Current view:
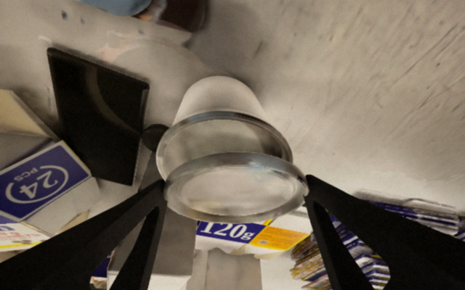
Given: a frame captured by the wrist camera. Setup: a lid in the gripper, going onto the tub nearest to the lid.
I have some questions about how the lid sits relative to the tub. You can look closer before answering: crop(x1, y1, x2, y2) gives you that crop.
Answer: crop(90, 10, 370, 290)
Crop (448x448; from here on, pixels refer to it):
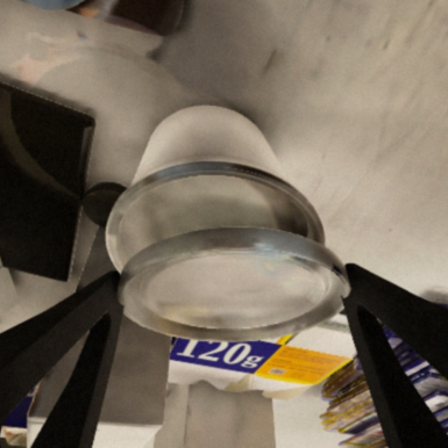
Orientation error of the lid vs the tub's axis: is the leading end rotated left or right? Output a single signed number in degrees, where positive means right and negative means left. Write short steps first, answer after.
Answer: Leading end at (233, 289)
10 mm back along its center line: (233, 314)
If it were straight, that would be at (233, 311)
The difference has a component of 0.9 px right
At about 2.7 px/mm, that's 0.9 / 2.7 = 0.3 mm
Its tail end leans asin(0.3 / 10) = 2° that way, so its leading end points left
So: -2
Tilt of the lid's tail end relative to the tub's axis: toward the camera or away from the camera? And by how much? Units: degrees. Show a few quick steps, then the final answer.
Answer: If it were straight, the lid would be seen about 55° from end-on
It's seen about 65° from end-on
Its tail end leans 65 - 55 = 10° away from the camera, so its leading end points toward the camera
So: Away, 10 degrees
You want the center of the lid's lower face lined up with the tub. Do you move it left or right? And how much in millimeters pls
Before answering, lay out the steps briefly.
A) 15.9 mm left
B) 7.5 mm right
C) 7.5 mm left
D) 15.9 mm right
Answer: Leading end at (233, 289), tub at (215, 257)
Gap along the axis ≈ 15.6 mm
Pushed straight on, it lands at (233, 258)
Its miss has a component of 17.6 px right
Scale that way ≈ 2.34 px/mm
Offset = 17.6 / 2.34 = 7.5 mm
So: C
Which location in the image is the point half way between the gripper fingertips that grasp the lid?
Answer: (232, 279)
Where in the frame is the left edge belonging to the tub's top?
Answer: (107, 254)
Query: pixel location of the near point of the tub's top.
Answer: (215, 164)
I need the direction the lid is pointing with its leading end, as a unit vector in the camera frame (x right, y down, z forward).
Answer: [-0.02, -0.79, 0.62]
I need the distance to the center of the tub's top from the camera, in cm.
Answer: 13.6 cm
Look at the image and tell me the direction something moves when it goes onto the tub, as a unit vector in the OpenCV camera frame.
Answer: [0.01, -0.66, 0.75]
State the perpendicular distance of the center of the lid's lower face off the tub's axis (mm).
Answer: 7.5 mm
